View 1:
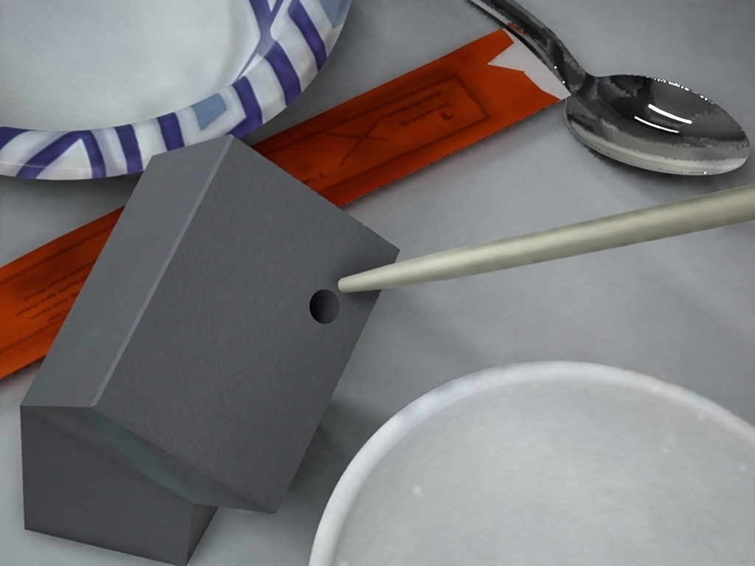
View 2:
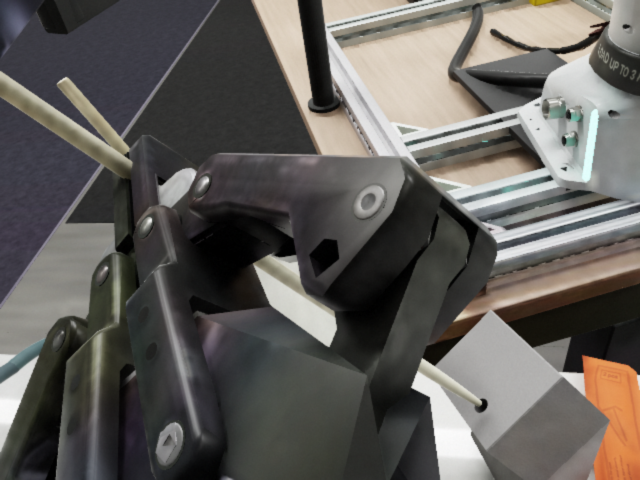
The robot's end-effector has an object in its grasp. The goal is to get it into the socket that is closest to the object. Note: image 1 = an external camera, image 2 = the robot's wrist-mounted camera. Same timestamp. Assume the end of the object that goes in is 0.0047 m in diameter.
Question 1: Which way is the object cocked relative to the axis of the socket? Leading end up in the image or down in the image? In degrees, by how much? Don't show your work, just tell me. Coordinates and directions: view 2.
3 deg up
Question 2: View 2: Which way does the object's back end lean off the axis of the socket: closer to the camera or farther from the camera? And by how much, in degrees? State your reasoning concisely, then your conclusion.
If it were straight, the object would be seen about 45° from end-on
It's seen about 39° from end-on
Its back end leans 45 - 39 = 6° closer to the camera, so its leading end points farther from the camera
Answer: 6 deg closer
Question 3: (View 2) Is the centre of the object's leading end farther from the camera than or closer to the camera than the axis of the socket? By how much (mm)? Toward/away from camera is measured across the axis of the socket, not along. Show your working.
View 2: leading end at [479, 403], socket at [481, 405]
View 1: leading end at [342, 285], socket at [324, 306]
Let g be the gap along the axis, d the offset away from view 2's camera, and s the offset downward in view 2
s ≈ -0.2 mm
In view 2 it looks 0.8 mm out along the axis: 0.71 g + 0.71 d = 0.8
In view 1 it looks -3.6 mm across the axis (down is positive): 0.91 d + 0.4 s = -3.6
Solving: g = 5.0 mm, d = -3.9 mm
Answer: 3.9 mm closer
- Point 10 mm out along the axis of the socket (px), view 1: [351, 304]
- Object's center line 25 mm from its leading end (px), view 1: [424, 268]
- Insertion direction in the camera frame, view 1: [-0.52, 0.05, 0.85]
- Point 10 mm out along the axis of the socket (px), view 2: [466, 394]
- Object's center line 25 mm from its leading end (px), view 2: [443, 379]
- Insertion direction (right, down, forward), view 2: [0.70, 0.59, 0.40]
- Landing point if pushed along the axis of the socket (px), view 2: [486, 409]
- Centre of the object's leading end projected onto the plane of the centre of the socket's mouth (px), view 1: [329, 287]
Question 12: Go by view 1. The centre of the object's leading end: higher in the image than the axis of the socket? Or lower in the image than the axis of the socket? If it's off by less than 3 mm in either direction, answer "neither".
Higher
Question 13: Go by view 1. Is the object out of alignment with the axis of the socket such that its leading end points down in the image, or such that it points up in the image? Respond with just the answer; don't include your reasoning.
Down
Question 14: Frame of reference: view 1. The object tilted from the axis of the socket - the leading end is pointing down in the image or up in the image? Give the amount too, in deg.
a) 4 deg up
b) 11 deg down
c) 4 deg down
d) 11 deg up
c
